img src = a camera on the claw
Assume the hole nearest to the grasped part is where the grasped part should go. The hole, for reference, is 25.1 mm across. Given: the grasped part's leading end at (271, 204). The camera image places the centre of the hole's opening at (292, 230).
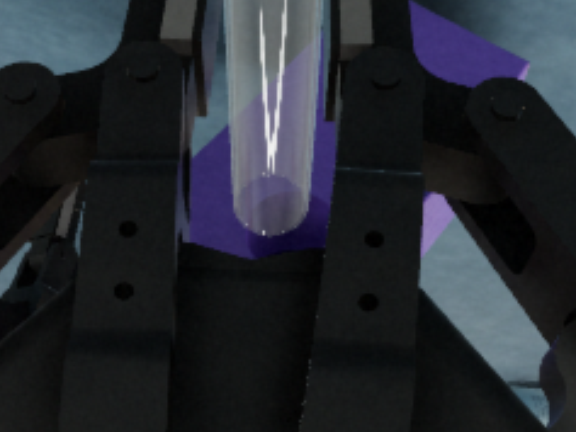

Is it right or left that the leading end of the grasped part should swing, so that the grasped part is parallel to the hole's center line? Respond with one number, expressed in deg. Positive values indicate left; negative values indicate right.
-0.5

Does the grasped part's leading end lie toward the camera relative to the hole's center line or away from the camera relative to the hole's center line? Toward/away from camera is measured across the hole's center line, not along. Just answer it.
Away

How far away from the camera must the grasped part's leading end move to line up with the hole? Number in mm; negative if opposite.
-5
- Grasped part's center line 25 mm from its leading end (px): (271, 156)
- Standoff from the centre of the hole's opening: 6 mm
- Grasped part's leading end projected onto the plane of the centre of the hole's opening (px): (271, 215)
